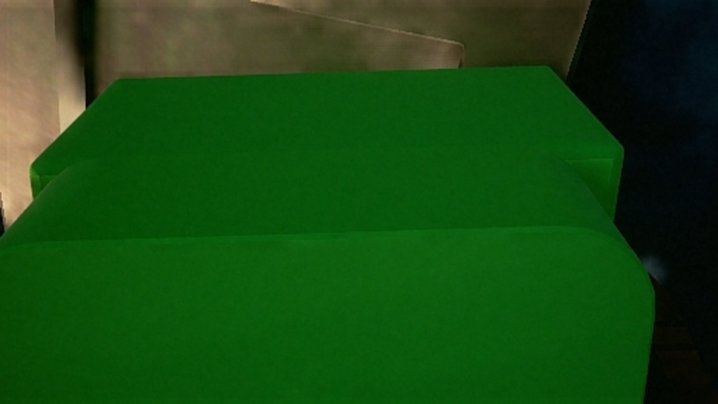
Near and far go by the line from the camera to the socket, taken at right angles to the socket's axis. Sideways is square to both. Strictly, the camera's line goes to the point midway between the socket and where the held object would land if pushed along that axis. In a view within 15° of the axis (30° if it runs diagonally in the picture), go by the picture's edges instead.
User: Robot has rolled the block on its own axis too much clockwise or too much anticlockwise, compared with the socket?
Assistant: anticlockwise

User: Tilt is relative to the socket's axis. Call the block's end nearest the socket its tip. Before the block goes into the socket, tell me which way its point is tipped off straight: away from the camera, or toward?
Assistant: Away

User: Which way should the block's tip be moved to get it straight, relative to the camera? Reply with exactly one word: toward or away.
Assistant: toward

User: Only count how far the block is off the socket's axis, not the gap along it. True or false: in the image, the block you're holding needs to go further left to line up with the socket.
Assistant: True

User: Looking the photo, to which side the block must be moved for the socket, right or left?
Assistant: Left

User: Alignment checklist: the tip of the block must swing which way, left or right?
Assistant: right

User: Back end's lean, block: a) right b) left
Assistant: a

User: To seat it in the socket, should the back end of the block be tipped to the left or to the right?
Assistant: left
